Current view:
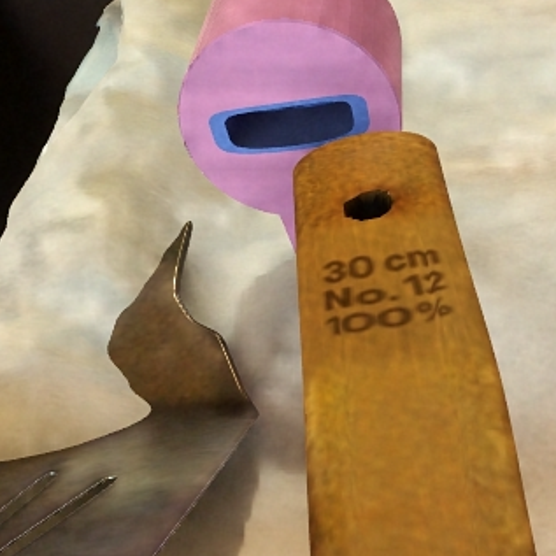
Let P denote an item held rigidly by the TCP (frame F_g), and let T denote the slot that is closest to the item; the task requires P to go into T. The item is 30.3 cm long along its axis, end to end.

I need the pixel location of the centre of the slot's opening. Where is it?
(290, 126)
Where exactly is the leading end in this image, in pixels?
(363, 152)
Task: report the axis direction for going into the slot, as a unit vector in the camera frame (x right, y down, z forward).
[0.01, -0.66, 0.75]
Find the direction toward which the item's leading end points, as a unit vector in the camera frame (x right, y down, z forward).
[-0.10, -0.63, 0.77]
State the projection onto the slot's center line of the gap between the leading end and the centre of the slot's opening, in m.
0.0197
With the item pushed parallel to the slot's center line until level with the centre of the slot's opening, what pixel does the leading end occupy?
(366, 91)
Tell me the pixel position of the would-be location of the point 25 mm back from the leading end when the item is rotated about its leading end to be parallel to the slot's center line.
(357, 249)
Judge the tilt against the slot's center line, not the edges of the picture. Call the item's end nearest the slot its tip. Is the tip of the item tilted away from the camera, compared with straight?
Yes
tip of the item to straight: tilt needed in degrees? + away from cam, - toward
-3°
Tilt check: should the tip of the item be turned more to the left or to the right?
right
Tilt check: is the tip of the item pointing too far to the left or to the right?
left
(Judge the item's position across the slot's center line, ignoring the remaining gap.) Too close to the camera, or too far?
Too close.
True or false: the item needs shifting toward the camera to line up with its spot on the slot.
False
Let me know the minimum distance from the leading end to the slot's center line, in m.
0.0154
